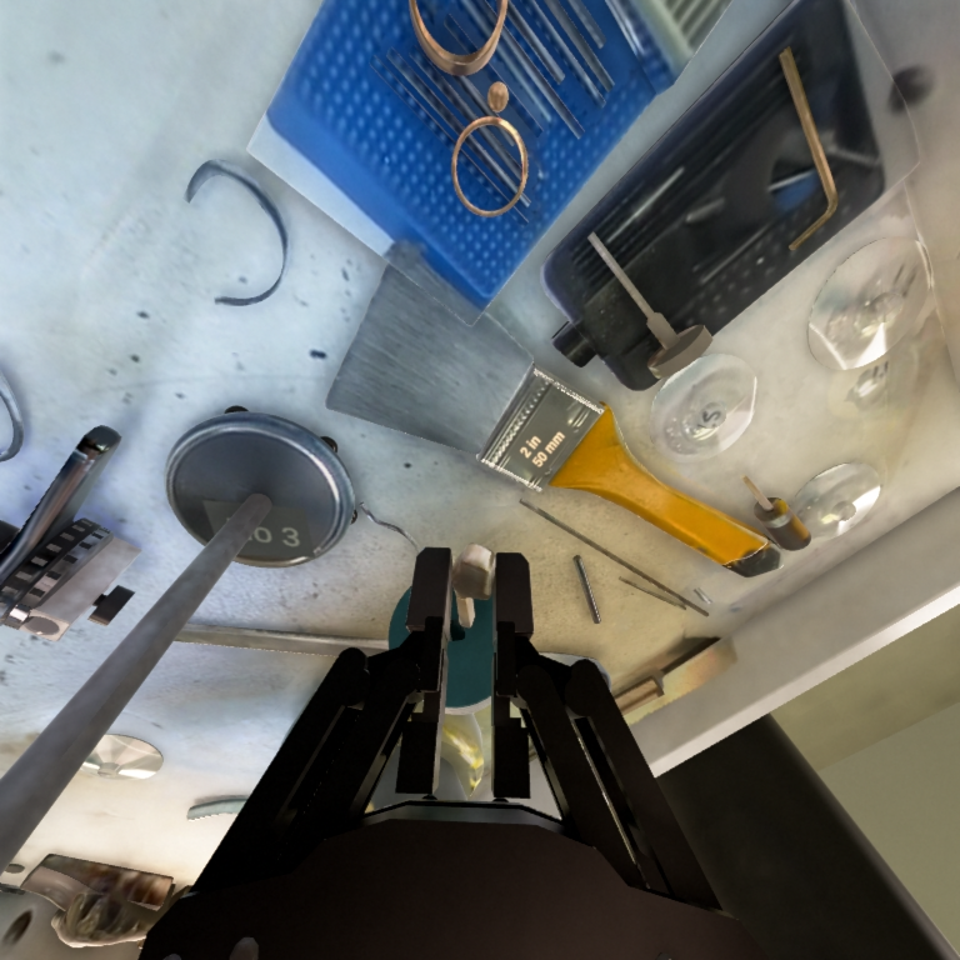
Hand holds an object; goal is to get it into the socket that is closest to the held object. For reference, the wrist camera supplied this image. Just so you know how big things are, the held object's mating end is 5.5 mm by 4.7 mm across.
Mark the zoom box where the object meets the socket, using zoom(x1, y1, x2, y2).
zoom(380, 580, 510, 710)
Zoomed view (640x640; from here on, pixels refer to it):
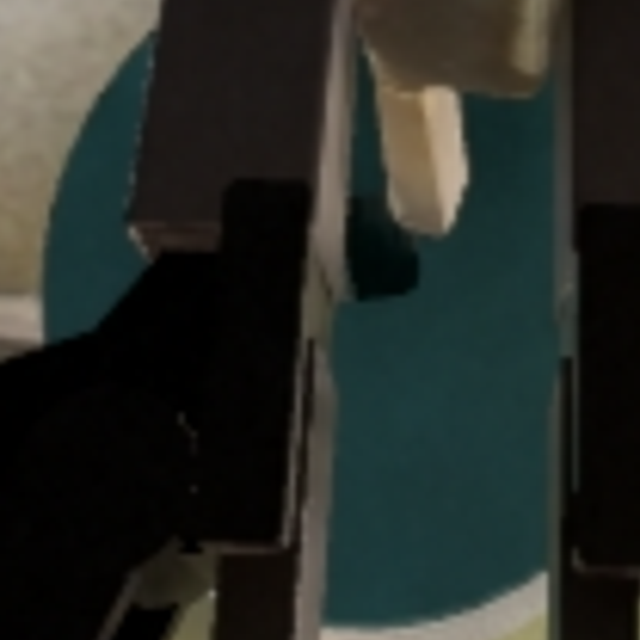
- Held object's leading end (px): (429, 198)
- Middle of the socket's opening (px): (372, 245)
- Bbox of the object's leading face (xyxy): [394, 158, 465, 239]
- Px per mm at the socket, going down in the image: 13.5
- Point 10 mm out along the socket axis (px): (364, 211)
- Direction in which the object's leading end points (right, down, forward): [0.00, 0.56, 0.83]
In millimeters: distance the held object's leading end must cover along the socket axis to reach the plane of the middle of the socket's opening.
Unclear from nearly end-on: roughly 0 to 17 mm. A look from the side would help.
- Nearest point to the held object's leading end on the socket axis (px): (369, 233)
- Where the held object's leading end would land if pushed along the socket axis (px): (431, 211)
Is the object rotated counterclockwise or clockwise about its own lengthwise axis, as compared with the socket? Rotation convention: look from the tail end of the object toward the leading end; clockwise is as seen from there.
Clockwise
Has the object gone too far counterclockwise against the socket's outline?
No
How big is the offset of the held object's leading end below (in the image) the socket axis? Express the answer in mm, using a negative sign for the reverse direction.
-3
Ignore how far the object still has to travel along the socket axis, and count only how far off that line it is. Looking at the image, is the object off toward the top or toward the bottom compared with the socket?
It's off toward the top of the image.
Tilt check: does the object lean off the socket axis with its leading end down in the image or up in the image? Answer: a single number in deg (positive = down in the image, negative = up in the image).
-1
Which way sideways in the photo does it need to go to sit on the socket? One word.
left
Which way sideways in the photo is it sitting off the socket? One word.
right
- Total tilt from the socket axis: 1°
